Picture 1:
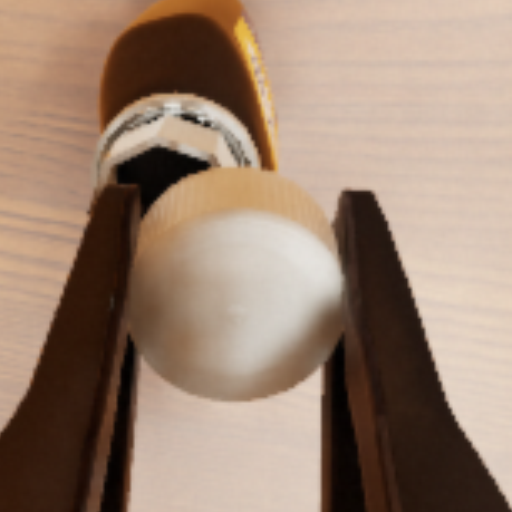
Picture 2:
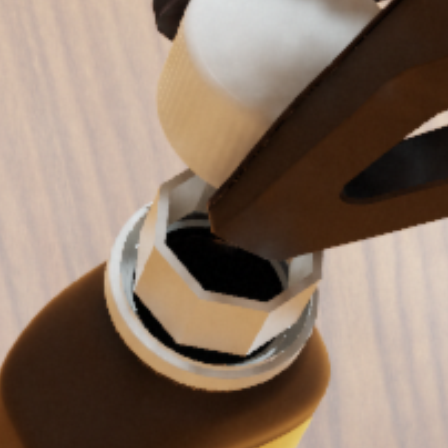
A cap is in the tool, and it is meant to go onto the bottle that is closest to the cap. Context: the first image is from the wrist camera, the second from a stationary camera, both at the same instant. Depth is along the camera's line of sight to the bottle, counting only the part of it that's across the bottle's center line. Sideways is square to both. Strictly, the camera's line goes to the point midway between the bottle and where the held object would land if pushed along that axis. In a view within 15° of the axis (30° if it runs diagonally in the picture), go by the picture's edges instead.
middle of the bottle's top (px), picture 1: [163, 210]
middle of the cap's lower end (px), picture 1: [235, 262]
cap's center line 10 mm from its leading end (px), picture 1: [235, 294]
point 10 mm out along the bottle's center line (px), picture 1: [154, 235]
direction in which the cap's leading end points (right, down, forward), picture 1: [0.10, -0.32, 0.94]
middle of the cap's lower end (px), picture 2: [266, 115]
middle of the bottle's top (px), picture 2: [240, 231]
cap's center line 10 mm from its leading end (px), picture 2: [286, 68]
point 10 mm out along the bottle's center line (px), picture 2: [260, 192]
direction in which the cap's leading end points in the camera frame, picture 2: [-0.25, 0.58, 0.77]
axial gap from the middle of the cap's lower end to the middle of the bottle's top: 9.7 mm
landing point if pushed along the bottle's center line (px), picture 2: [247, 154]
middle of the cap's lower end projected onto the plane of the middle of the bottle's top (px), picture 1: [238, 235]
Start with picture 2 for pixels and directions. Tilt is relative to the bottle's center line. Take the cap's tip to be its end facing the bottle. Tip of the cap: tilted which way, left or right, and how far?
2° to the right
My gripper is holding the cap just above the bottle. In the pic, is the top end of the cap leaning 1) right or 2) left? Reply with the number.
2
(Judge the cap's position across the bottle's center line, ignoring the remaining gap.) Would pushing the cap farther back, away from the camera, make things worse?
Yes
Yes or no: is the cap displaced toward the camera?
No
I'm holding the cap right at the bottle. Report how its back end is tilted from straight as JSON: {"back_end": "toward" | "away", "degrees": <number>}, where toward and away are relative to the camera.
{"back_end": "away", "degrees": 3}
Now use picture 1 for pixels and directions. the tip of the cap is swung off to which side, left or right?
left
